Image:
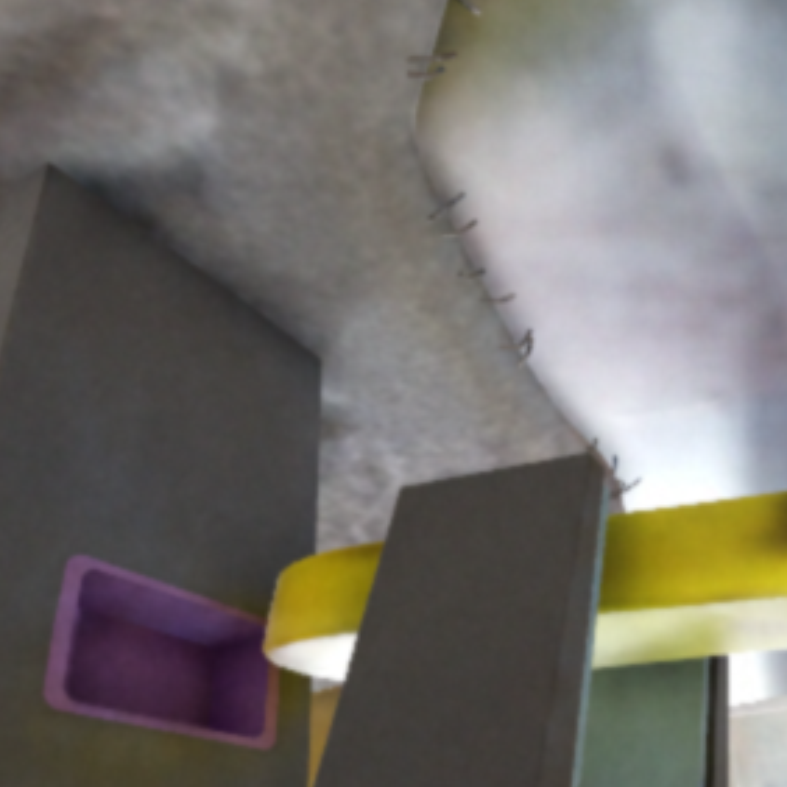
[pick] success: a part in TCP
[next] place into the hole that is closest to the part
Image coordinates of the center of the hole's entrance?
(180, 658)

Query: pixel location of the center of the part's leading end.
(296, 631)

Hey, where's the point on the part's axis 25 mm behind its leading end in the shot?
(415, 617)

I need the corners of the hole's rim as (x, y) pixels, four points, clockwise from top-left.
(83, 564), (270, 628), (264, 740), (60, 699)

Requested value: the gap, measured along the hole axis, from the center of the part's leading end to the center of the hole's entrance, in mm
1.5

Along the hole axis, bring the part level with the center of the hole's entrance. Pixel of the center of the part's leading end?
(289, 633)

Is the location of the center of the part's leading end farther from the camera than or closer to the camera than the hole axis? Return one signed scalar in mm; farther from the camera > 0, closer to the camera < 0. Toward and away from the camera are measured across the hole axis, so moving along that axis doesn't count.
22.9

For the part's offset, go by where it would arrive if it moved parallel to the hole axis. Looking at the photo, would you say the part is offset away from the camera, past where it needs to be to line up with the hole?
Yes

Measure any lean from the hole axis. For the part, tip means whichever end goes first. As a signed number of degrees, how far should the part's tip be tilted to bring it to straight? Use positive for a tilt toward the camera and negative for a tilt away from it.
+6°

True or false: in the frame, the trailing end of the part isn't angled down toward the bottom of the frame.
False

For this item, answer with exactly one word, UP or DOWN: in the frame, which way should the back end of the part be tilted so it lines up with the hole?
UP
